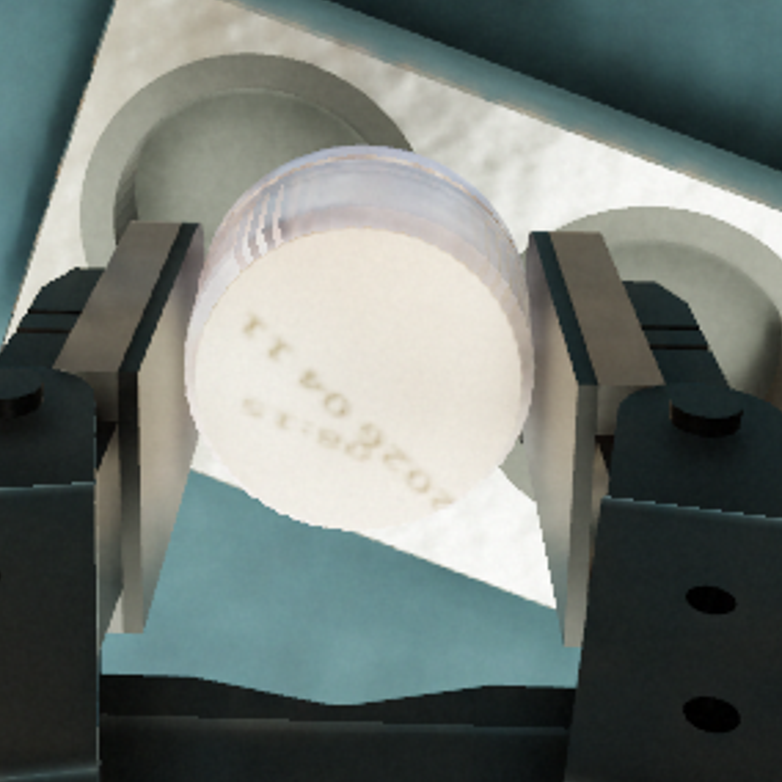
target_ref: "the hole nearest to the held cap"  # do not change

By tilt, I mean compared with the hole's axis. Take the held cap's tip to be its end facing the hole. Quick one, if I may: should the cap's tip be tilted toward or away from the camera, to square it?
Toward

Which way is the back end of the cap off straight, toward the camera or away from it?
Toward the camera, by 2.5°.

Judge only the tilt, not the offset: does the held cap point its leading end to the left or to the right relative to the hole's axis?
left

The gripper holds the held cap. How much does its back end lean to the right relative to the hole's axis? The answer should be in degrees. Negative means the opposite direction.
4.4

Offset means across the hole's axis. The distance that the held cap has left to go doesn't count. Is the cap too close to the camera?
Yes.

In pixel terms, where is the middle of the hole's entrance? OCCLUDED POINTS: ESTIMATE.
(255, 228)

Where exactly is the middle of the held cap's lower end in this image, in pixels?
(363, 301)

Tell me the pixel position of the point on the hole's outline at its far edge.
(210, 352)

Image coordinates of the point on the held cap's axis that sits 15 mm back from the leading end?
(360, 365)

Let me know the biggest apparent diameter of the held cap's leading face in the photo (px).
326 px

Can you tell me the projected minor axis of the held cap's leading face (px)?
304 px

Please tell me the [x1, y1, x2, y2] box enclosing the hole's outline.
[113, 88, 399, 361]

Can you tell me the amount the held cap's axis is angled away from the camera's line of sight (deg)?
22.6°

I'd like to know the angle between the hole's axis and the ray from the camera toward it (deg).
22.9°

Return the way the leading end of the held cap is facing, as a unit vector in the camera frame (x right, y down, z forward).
[0.02, -0.22, 0.98]

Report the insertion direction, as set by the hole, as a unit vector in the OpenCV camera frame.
[0.11, -0.23, 0.97]

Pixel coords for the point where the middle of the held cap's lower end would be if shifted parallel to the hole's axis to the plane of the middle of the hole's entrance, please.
(383, 223)

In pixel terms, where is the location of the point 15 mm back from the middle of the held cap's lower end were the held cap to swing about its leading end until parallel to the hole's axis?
(346, 367)

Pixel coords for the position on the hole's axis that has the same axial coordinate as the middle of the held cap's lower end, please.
(217, 306)
